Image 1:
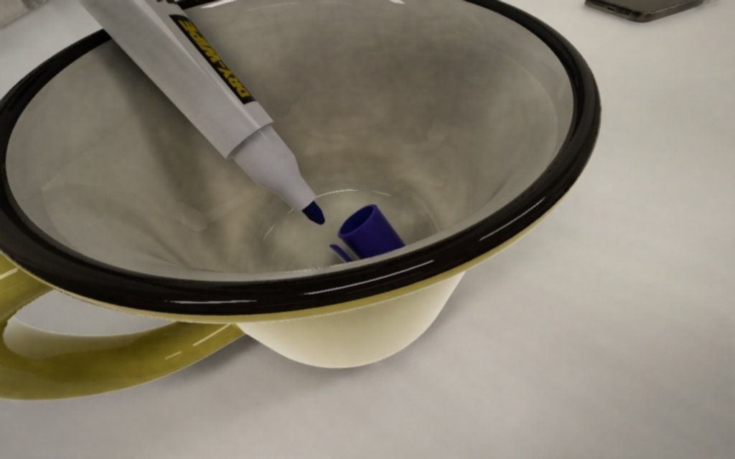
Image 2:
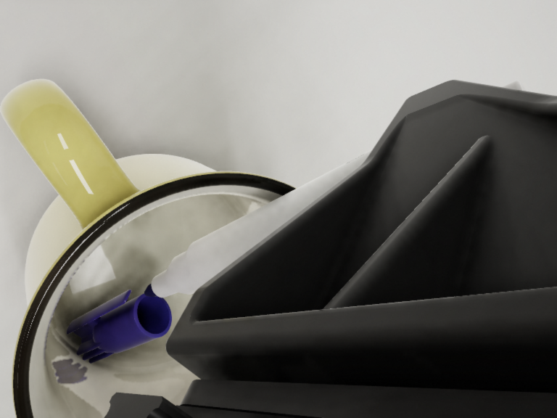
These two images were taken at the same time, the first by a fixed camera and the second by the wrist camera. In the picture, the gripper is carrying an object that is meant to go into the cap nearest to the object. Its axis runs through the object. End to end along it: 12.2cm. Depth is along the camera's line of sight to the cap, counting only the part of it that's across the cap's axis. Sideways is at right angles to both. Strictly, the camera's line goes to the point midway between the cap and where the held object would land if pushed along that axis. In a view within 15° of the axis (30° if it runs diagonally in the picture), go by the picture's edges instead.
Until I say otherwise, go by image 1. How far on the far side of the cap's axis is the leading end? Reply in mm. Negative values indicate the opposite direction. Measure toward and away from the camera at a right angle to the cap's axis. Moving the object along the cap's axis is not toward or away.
-3
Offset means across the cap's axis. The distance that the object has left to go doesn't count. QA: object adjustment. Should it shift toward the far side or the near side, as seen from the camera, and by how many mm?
Far side, 3 mm
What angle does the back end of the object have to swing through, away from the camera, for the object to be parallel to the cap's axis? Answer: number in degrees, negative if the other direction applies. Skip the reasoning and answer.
-1
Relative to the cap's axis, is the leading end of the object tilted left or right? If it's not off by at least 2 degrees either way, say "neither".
neither
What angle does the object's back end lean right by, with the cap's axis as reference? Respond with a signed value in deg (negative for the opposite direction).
0
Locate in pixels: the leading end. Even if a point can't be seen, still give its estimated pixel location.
(323, 223)
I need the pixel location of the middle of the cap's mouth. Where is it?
(356, 220)
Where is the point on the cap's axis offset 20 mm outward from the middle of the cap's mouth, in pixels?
(314, 169)
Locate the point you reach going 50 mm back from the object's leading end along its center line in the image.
(179, 59)
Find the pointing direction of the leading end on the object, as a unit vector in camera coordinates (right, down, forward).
[0.58, 0.73, 0.36]
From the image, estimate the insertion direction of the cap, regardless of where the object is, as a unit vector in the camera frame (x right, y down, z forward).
[0.59, 0.72, 0.37]
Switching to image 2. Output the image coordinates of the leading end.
(145, 293)
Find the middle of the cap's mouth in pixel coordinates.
(153, 314)
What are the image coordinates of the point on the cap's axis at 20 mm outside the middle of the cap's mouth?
(192, 297)
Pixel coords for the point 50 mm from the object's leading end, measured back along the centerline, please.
(260, 238)
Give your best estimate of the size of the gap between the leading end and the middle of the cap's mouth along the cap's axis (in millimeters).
7 mm
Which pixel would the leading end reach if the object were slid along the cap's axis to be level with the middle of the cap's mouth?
(133, 299)
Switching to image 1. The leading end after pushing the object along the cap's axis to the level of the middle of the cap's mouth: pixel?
(338, 240)
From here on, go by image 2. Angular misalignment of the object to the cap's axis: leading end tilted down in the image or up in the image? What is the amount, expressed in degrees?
0 degrees
